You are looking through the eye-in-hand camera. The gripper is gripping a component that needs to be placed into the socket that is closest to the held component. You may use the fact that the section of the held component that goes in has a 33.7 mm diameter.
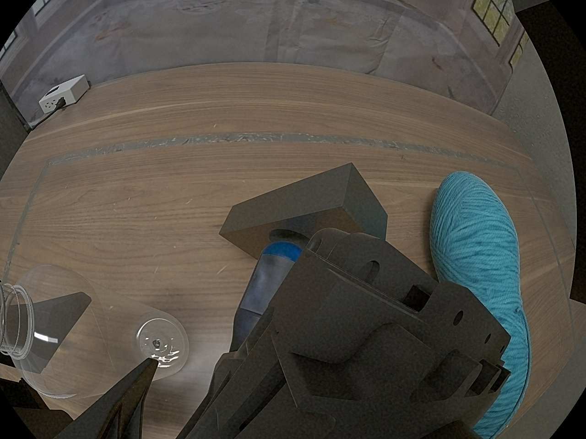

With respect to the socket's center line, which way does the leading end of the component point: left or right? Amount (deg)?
Right, 1 deg
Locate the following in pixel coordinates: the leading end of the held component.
(291, 245)
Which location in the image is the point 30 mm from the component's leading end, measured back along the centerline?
(276, 285)
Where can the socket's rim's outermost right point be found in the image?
(316, 250)
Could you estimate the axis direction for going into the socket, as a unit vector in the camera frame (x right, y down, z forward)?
[0.29, -0.82, 0.50]
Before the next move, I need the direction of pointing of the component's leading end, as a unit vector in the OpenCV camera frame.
[0.31, -0.81, 0.50]
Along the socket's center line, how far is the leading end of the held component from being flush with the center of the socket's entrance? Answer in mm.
2.1 mm
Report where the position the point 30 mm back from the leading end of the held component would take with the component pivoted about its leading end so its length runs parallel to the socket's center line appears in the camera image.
(277, 286)
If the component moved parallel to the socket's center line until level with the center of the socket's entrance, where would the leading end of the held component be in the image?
(291, 242)
